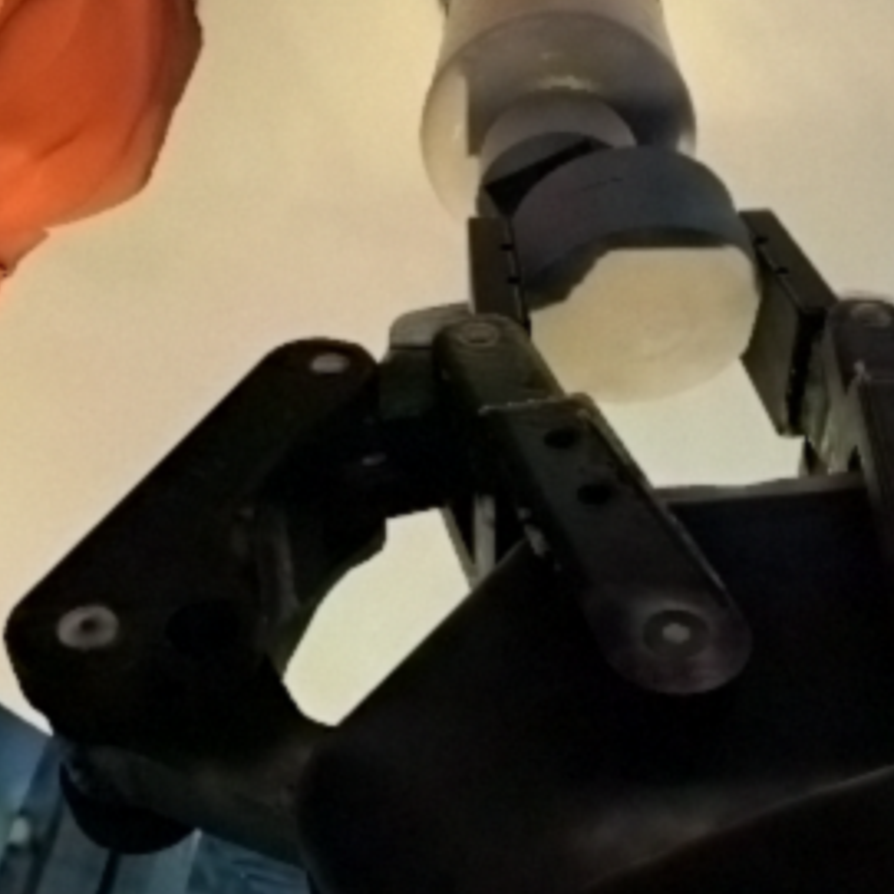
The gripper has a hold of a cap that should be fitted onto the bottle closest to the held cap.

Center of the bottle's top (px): [560, 208]
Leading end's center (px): [623, 239]
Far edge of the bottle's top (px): [567, 278]
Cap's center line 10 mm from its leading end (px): [632, 282]
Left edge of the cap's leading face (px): [507, 253]
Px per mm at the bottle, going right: 5.5
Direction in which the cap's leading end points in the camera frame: [0.01, -0.64, 0.77]
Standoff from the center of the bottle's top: 19 mm
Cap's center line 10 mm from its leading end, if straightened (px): [627, 274]
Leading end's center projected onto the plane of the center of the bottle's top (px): [616, 182]
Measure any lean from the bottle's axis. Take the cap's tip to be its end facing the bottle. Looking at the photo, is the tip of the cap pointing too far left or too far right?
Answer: It's pointing too far left.
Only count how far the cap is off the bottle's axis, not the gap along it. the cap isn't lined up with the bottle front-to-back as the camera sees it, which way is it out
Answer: forward, toward the camera
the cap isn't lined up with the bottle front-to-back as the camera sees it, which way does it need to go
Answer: back, away from the camera
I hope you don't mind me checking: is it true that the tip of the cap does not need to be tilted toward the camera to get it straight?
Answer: Yes
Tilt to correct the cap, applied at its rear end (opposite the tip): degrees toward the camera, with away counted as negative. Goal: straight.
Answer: 10°
